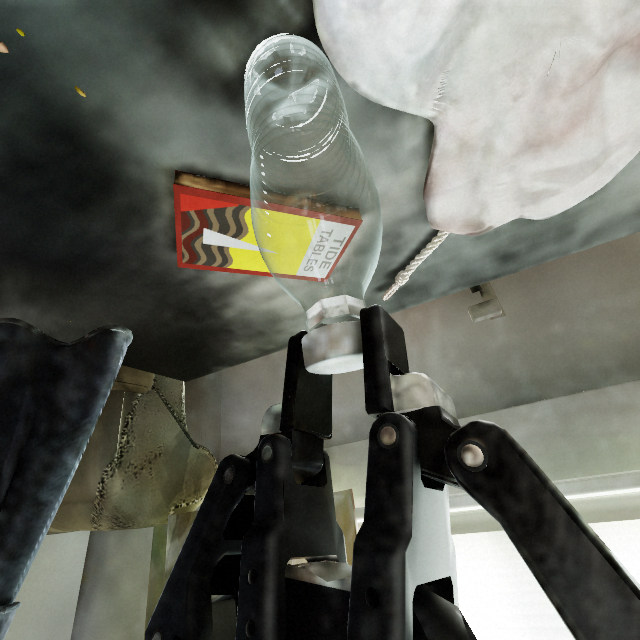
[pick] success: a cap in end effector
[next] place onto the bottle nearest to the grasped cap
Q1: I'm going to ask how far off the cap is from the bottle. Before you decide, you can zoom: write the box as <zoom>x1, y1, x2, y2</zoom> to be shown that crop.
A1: <zoom>280, 270, 400, 390</zoom>
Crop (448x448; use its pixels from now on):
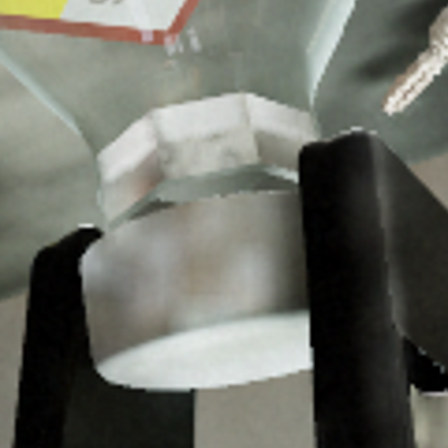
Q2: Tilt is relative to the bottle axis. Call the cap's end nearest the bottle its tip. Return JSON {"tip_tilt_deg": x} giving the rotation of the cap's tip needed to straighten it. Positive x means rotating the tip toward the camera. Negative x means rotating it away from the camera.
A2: {"tip_tilt_deg": -7}
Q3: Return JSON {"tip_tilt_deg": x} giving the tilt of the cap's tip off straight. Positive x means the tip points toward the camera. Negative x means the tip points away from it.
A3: {"tip_tilt_deg": 7}
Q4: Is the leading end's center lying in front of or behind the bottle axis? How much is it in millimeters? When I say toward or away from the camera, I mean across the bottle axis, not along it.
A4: in front, 2.0 mm
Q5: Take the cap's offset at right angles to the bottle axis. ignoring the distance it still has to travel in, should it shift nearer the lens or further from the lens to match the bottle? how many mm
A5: further from the lens, 2.0 mm
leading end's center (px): [222, 244]
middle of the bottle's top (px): [219, 222]
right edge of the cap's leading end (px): [364, 219]
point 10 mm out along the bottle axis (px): [236, 309]
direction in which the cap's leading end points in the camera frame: [-0.15, -0.92, 0.36]
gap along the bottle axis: 3.4 mm
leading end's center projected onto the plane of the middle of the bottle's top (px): [216, 215]
